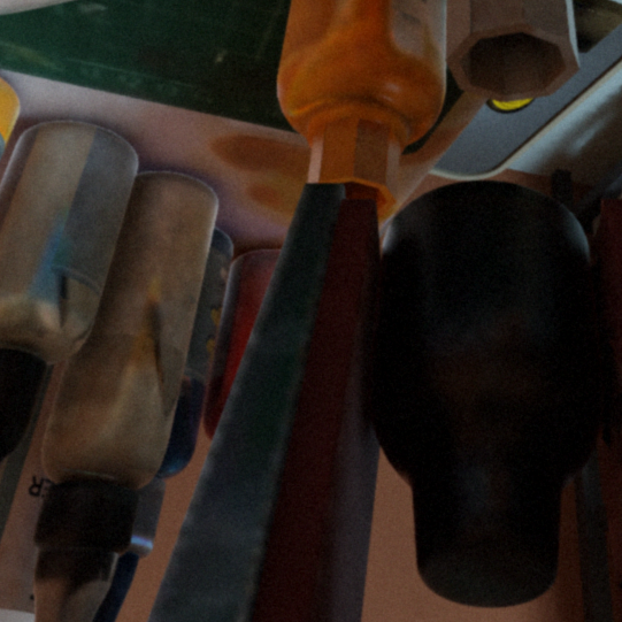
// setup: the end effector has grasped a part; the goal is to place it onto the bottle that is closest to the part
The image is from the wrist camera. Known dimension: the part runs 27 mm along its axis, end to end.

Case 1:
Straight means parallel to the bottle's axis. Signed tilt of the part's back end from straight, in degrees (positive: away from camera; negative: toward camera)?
-15°

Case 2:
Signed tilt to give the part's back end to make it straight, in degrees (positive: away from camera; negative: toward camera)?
+15°

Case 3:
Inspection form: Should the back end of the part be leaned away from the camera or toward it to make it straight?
The back end should be leaned 15° away from the camera.

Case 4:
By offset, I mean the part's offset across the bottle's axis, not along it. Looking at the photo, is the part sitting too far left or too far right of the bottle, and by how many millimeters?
Too far left, 3.4 mm
